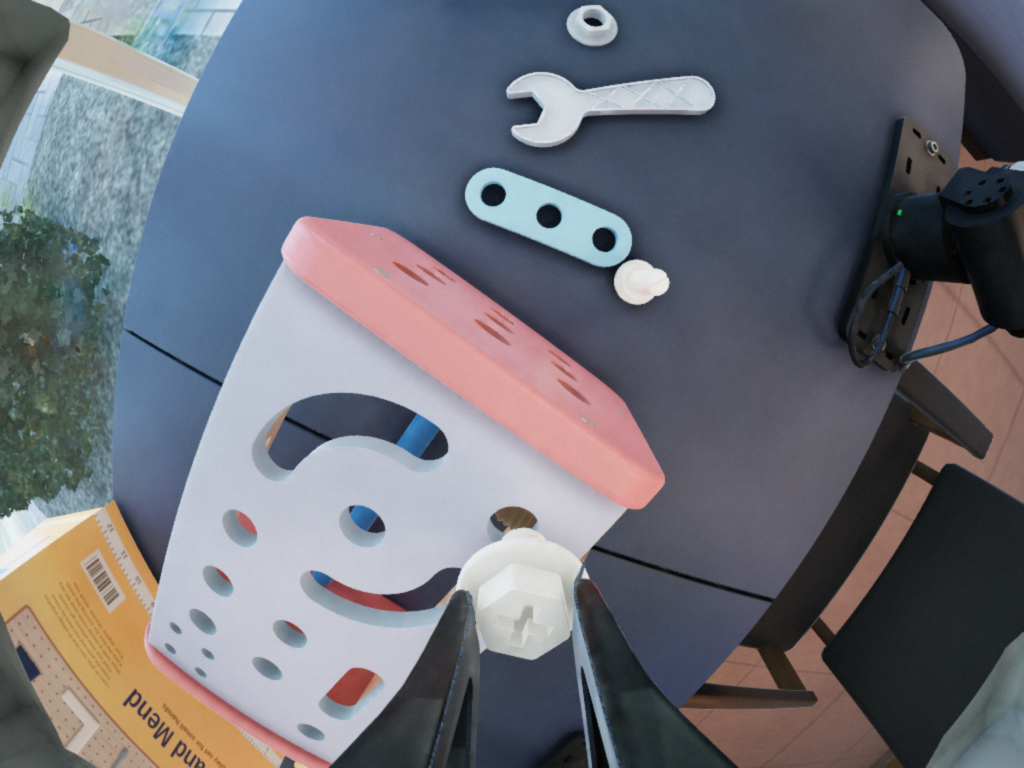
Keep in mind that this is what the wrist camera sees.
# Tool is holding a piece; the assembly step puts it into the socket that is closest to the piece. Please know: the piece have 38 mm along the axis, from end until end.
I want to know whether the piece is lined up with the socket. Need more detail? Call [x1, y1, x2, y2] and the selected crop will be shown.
[400, 460, 610, 670]
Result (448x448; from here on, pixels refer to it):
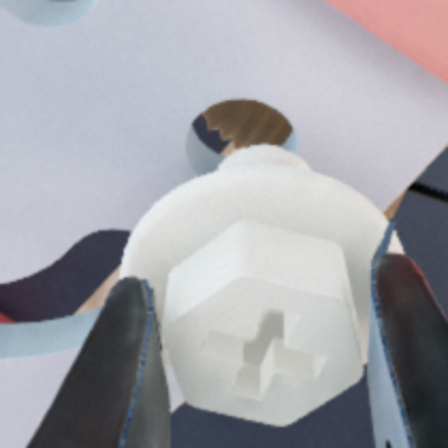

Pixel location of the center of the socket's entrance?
(241, 147)

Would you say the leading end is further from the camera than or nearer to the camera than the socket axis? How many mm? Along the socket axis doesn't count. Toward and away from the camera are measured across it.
further, 4.4 mm

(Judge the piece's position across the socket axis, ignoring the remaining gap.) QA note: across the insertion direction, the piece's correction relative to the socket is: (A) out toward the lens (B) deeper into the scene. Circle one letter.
A

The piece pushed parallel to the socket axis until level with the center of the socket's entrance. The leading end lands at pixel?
(261, 175)

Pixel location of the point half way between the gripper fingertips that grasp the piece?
(264, 299)

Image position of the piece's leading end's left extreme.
(214, 179)

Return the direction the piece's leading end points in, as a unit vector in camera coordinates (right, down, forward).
[0.02, -0.17, 0.99]

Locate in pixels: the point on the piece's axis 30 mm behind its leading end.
(260, 312)

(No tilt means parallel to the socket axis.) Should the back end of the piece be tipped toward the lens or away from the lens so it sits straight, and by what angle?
Away from the lens, 3°

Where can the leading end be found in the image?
(261, 181)

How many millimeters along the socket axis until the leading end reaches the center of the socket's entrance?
1.6 mm

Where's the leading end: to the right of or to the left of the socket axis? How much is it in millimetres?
right, 2.9 mm

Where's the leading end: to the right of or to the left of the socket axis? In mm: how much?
right, 2.9 mm

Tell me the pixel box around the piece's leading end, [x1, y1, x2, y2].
[214, 140, 307, 219]

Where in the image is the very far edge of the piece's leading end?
(259, 219)

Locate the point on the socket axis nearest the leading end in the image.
(241, 153)
